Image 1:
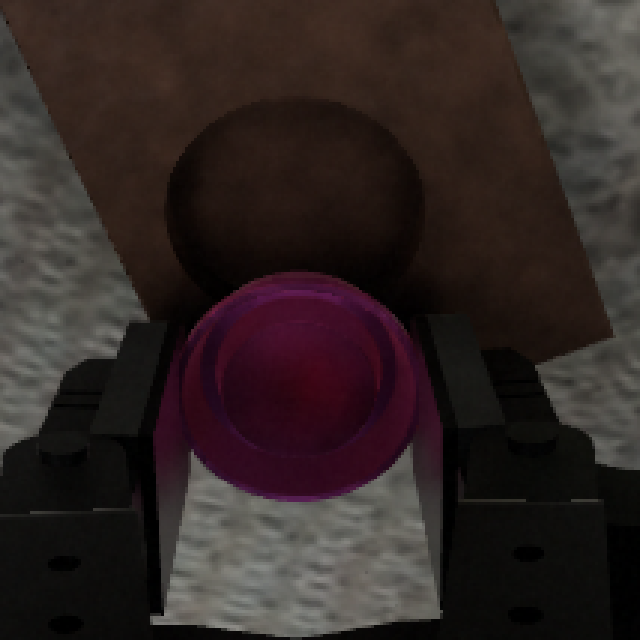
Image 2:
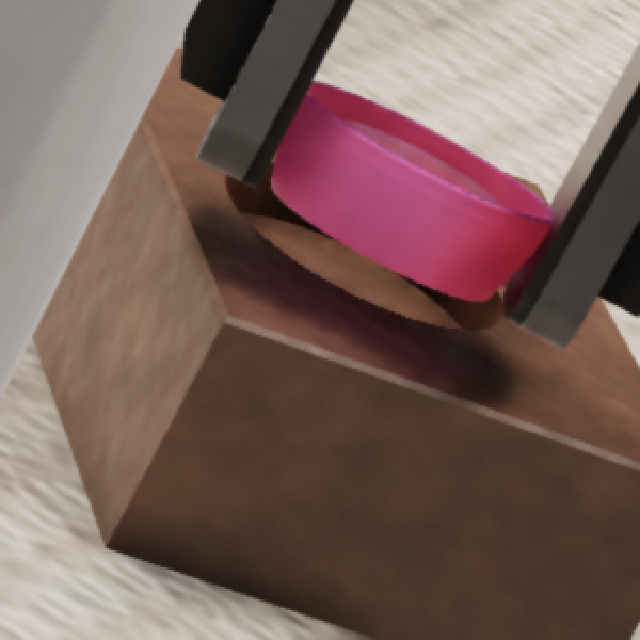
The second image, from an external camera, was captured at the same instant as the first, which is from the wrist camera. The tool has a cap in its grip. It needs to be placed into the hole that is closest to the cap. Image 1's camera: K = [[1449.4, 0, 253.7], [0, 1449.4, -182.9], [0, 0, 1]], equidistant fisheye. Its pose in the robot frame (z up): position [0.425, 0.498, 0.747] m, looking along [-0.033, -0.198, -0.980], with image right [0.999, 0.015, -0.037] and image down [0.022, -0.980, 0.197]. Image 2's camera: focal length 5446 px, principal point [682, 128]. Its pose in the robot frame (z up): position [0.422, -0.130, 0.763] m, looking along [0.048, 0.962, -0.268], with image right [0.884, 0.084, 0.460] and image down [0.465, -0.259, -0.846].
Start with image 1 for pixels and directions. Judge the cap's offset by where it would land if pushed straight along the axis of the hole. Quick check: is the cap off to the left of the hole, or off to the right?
It's off to the right.

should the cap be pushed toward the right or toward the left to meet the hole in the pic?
toward the left

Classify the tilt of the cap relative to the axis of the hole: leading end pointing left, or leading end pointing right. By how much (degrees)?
left, 0.6°

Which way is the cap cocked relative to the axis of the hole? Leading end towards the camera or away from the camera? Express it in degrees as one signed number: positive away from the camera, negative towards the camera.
9.1

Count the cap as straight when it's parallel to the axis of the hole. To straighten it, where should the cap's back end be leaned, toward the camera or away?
It should be leaned away from the camera.

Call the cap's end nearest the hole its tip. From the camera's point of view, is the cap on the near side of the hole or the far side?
The far side.

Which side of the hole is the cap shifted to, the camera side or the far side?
The far side, 18 mm.
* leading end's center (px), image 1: [298, 361]
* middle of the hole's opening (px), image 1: [295, 215]
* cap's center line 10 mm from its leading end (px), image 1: [298, 394]
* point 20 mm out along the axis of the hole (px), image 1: [293, 294]
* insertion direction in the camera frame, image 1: [0.04, -0.20, 0.98]
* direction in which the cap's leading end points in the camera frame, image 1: [0.03, -0.04, 1.00]
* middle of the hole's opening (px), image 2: [365, 244]
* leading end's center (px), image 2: [379, 242]
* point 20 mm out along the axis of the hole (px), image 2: [450, 83]
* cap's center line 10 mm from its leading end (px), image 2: [425, 156]
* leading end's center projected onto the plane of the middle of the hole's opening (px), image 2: [349, 297]
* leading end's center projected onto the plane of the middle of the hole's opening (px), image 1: [299, 334]

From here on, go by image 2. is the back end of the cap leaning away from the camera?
yes

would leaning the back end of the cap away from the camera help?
no
